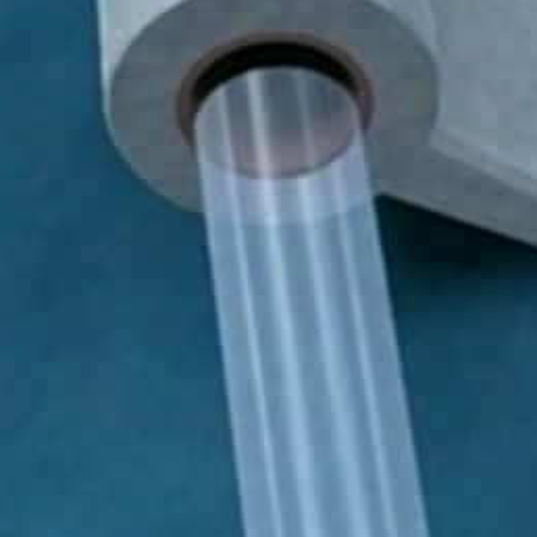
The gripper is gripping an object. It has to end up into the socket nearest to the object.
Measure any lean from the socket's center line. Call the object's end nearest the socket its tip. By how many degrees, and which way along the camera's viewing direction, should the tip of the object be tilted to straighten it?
4° away from the camera

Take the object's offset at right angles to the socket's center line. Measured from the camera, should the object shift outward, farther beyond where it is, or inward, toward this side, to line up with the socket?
Inward

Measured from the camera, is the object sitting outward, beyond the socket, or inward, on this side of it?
Outward

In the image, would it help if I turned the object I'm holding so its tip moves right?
Yes

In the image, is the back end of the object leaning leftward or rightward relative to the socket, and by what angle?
Rightward, 2°
